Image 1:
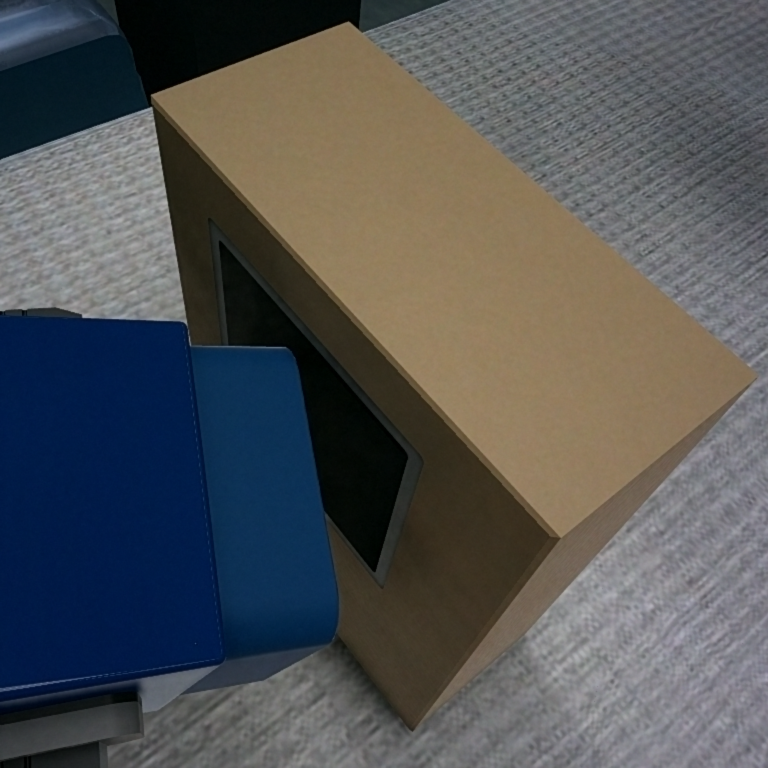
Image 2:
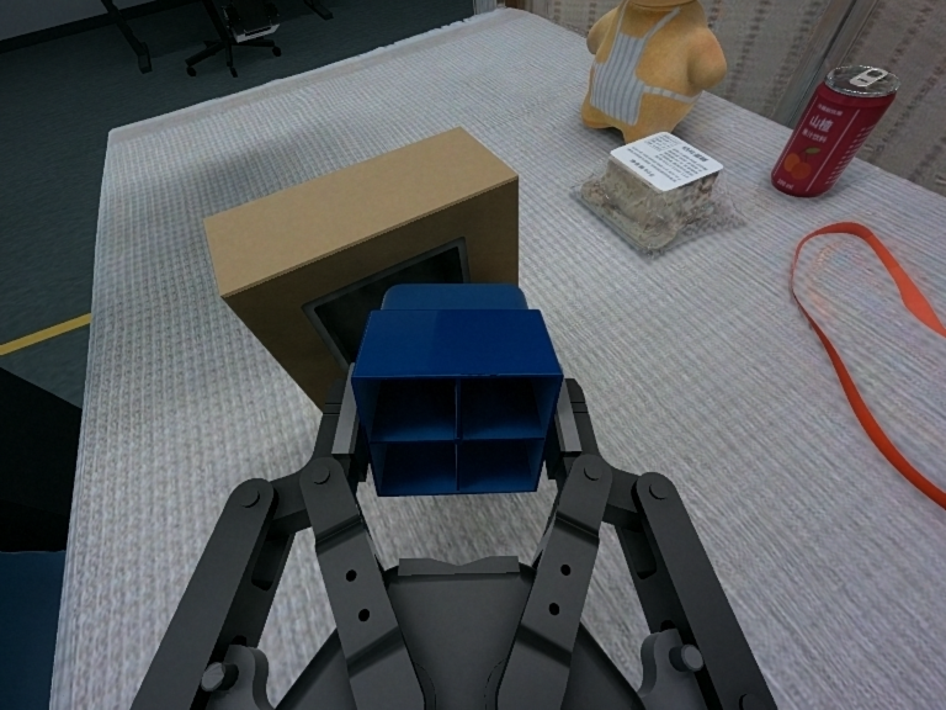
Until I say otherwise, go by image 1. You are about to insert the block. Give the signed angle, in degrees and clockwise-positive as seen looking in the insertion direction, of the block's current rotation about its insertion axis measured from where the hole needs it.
+11°

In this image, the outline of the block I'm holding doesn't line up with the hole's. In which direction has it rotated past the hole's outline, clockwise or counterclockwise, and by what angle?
Clockwise, 11°.

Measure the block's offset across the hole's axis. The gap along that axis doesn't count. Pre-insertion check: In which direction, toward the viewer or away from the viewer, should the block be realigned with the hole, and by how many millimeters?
Away from the viewer, 4 mm

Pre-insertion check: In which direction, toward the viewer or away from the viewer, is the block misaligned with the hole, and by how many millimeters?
Toward the viewer, 4 mm

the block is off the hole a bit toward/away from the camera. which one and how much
toward, 4 mm

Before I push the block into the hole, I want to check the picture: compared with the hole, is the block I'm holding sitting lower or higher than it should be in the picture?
lower

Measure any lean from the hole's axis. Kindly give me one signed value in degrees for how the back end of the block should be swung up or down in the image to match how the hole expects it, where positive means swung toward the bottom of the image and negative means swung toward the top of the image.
+28°
